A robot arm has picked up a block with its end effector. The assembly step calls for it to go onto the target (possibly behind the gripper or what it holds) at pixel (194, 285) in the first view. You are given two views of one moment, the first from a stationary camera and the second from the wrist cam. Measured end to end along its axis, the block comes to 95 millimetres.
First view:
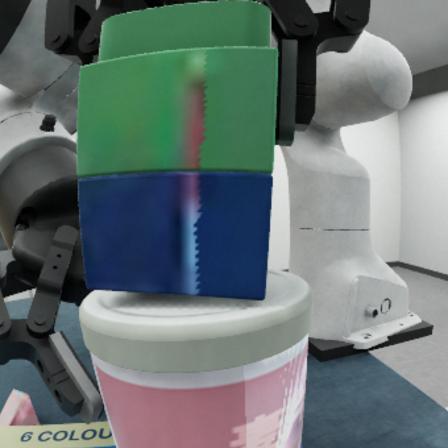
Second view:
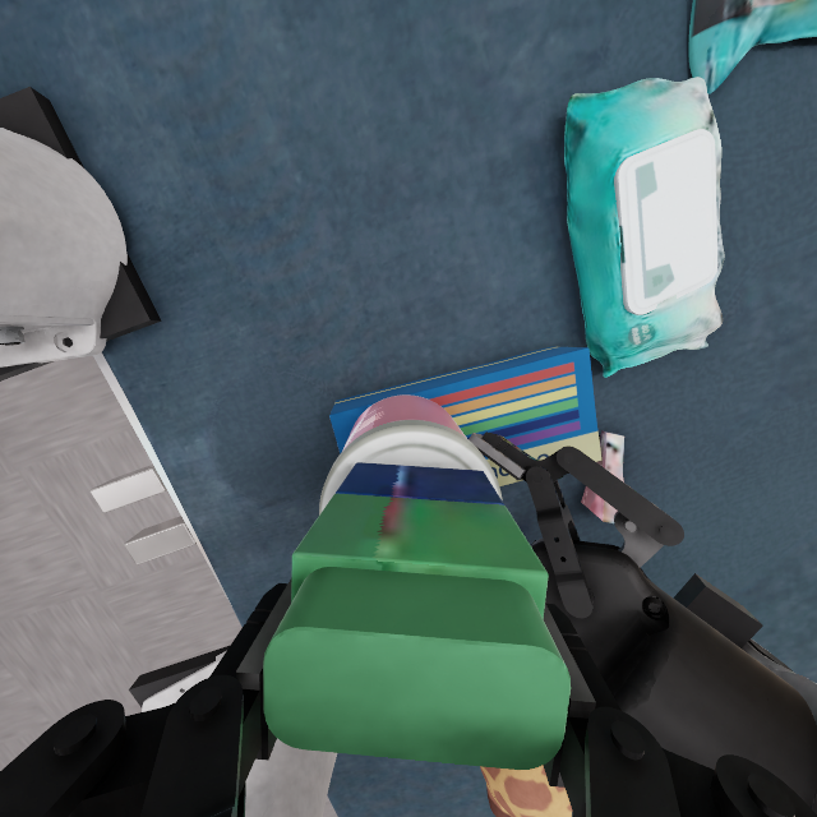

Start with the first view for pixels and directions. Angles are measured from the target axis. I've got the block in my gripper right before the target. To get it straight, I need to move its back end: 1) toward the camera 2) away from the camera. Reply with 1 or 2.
2
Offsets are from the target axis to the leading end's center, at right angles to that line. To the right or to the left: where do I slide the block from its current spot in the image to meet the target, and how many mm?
To the right, 1.1 mm
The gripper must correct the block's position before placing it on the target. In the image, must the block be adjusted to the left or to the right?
To the right
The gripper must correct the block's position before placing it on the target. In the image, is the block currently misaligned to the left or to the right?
To the left
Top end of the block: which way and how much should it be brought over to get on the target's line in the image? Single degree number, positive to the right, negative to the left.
-3.4°
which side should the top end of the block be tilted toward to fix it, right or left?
left
